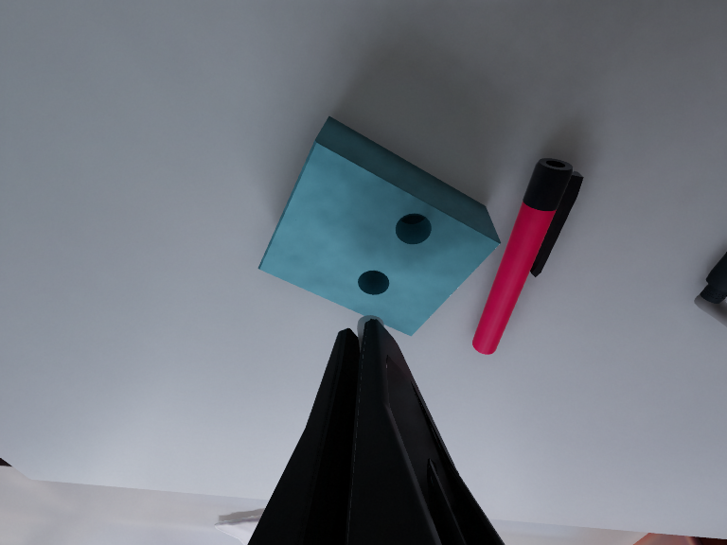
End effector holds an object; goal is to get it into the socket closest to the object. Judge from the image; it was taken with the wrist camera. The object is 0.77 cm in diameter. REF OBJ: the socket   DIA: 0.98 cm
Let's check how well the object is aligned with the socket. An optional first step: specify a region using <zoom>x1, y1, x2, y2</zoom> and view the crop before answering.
<zoom>330, 250, 440, 360</zoom>
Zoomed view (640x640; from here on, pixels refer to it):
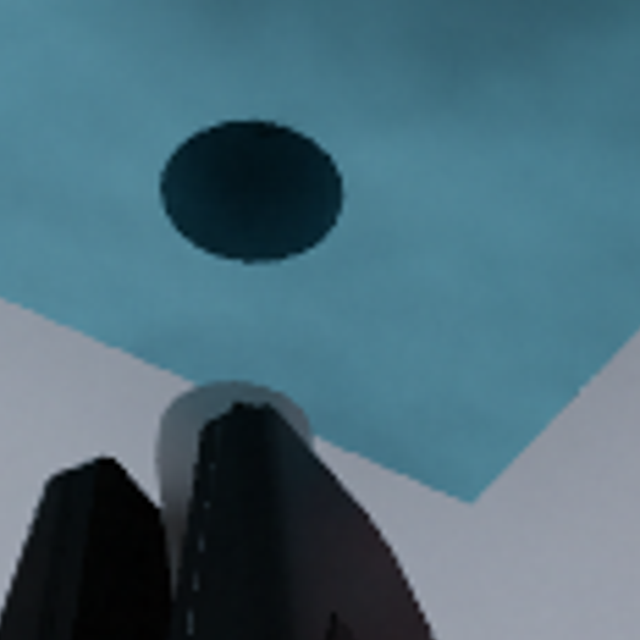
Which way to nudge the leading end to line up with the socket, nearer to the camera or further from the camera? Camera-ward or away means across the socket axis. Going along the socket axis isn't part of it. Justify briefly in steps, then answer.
Leading end at x=235, y=434, socket at x=251, y=193
Gap along the axis ≈ 13.1 mm
Pushed straight in, it lands at x=250, y=262
Its miss has a component of 68.4 px further from the camera
Scale that way ≈ 14.01 px/mm
Offset = 68.4 / 14.01 = 4.9 mm
Answer: nearer
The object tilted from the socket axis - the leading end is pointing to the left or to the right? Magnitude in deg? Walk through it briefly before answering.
Leading end at x=235, y=434
10 mm back along its center line: x=224, y=595
If it were straight, that would be at x=221, y=591
The difference has a component of 2.8 px to the right
At about 21.6 px/mm, that's 2.8 / 21.6 = 0.1 mm
Its rear end leans asin(0.1 / 10) = 1° that way, so its leading end points to the left
Answer: 1° left
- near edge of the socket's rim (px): x=258, y=120
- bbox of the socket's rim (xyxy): [160, 121, 343, 262]
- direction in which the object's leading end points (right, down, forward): [0.07, -0.63, 0.77]
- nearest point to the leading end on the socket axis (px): x=236, y=364
